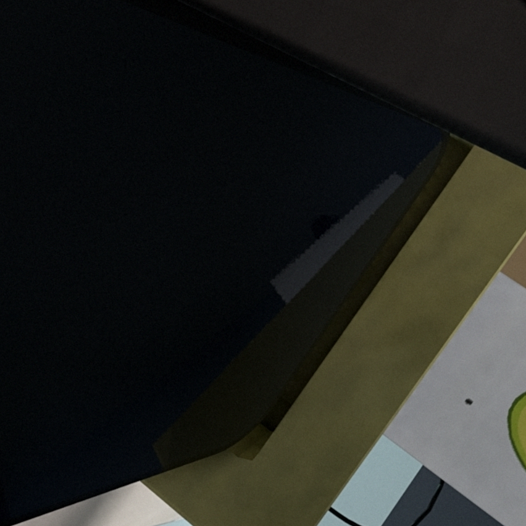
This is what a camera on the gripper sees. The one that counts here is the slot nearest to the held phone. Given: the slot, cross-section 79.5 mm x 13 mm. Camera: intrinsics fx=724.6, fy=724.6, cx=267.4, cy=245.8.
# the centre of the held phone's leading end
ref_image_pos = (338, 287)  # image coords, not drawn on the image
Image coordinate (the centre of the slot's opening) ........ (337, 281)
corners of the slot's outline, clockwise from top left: (428, 91), (487, 127), (249, 466), (198, 425)
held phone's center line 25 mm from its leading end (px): (258, 292)
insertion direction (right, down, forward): [0.24, 0.06, 0.97]
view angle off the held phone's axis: 29°
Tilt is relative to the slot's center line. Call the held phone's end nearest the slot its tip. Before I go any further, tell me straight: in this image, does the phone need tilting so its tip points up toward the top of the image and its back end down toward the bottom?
No
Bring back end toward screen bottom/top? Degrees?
Toward screen top, 2°
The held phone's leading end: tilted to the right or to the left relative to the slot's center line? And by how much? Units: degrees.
right, 21°
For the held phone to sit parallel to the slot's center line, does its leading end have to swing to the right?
no
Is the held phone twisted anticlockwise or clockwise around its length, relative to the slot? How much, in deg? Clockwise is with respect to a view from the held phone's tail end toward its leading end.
clockwise, 3°
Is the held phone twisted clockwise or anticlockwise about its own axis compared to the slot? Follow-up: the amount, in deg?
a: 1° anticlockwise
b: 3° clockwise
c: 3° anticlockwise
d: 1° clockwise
b
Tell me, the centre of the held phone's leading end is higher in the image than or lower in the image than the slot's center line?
lower
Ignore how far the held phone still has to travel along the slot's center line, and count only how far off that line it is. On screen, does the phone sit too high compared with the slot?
No
